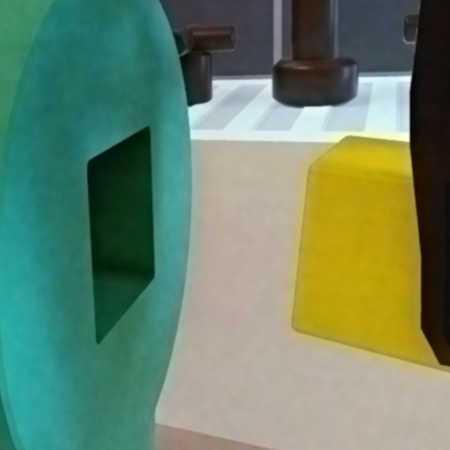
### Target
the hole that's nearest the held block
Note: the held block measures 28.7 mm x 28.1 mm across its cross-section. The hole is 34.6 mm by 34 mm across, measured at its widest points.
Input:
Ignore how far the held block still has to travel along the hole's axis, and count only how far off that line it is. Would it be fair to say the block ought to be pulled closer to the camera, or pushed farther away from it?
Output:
pulled
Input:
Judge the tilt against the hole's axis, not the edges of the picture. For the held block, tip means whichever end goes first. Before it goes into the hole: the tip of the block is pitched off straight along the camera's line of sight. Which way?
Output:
Away from the lens
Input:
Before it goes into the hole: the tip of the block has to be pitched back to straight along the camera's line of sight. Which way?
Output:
Toward the lens
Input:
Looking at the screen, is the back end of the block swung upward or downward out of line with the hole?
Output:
downward
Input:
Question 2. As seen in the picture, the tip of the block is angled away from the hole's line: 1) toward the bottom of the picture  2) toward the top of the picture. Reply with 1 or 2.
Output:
2
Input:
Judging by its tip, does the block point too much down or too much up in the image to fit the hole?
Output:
up
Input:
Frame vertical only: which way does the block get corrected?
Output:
Toward the bottom
